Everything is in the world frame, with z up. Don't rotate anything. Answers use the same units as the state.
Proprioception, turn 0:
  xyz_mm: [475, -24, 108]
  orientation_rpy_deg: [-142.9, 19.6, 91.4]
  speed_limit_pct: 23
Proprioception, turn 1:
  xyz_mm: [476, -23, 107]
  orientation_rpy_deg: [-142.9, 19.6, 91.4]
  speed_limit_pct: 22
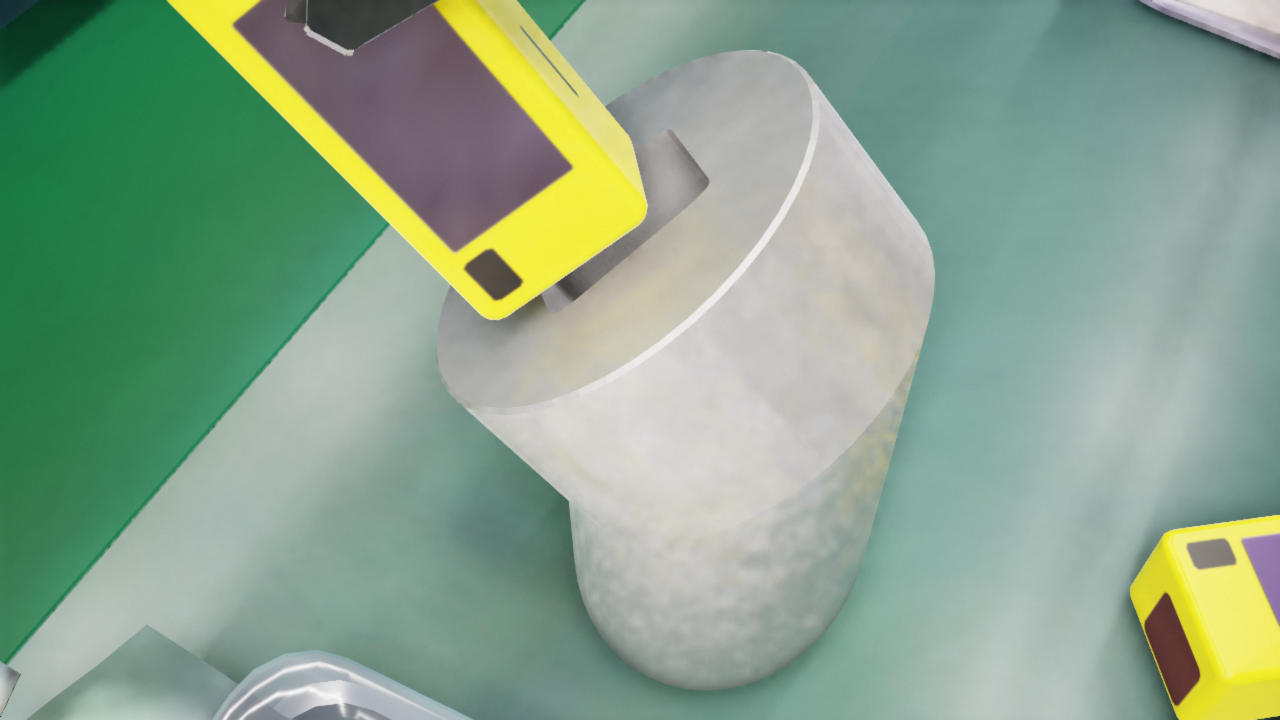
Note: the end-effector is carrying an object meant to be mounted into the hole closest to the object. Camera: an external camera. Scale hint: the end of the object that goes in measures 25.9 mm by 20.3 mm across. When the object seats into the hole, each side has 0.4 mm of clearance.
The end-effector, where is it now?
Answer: [476, -23, 107]

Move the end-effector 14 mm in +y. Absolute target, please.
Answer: [476, -9, 107]

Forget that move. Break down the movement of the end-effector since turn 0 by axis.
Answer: [1, 1, -1]
